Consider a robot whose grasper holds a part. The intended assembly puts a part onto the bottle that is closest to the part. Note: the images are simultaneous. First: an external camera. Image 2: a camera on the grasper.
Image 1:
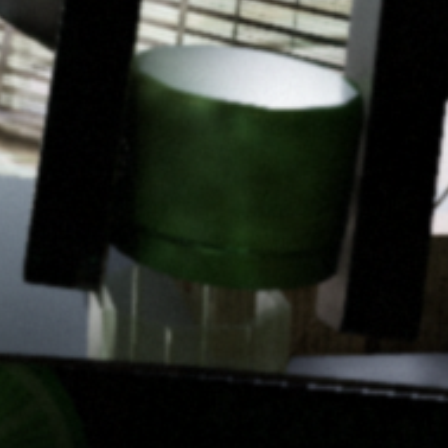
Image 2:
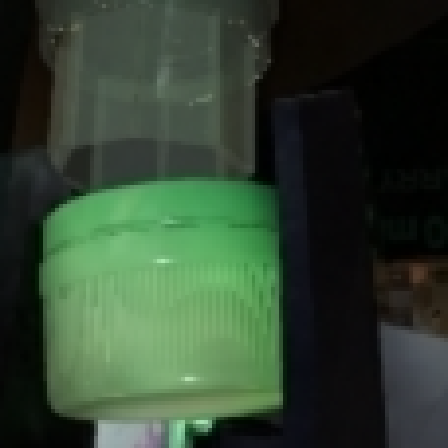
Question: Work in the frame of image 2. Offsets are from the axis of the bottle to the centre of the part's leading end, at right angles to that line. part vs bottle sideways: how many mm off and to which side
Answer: 2.6 mm, right

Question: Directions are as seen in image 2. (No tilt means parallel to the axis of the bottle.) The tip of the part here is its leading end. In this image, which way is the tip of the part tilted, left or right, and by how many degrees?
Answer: Left, 5.8 degrees

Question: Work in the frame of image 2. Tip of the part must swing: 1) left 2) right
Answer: 2

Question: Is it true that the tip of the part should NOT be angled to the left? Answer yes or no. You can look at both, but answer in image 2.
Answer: yes

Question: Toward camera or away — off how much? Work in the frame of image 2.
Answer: 1.8 mm toward the camera.

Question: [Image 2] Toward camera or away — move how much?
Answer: 1.8 mm away from the camera.

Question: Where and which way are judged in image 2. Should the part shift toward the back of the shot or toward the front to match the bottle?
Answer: Toward the back
